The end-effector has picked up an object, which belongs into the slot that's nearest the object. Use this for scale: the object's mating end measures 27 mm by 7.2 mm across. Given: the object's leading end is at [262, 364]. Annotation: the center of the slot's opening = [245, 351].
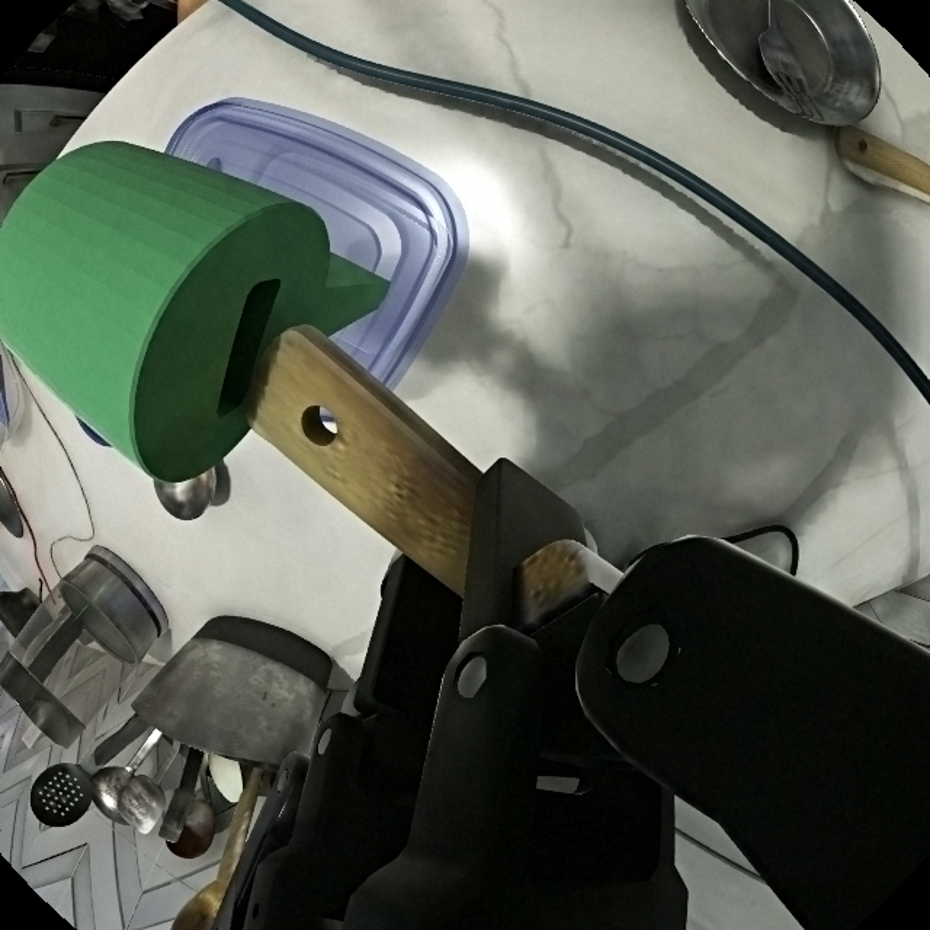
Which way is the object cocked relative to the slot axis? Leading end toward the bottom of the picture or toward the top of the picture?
up

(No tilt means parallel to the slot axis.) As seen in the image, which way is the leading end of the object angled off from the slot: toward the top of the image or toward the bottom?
top

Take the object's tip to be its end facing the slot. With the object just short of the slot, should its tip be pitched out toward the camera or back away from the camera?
Out toward the camera

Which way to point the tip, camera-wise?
Toward the camera.

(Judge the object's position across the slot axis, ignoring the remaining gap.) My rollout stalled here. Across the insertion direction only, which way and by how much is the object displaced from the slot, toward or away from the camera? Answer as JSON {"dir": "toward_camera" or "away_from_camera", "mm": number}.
{"dir": "away_from_camera", "mm": 6}

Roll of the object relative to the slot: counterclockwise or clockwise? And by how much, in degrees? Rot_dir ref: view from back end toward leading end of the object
0°

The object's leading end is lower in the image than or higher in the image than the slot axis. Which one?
lower

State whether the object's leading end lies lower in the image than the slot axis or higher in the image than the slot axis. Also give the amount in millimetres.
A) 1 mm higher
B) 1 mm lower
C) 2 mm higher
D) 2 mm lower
B
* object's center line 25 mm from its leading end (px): [348, 439]
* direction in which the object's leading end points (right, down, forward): [-0.77, -0.64, -0.08]
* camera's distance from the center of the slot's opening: 8.7 cm
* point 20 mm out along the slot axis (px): [327, 398]
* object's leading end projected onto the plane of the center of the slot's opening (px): [254, 360]
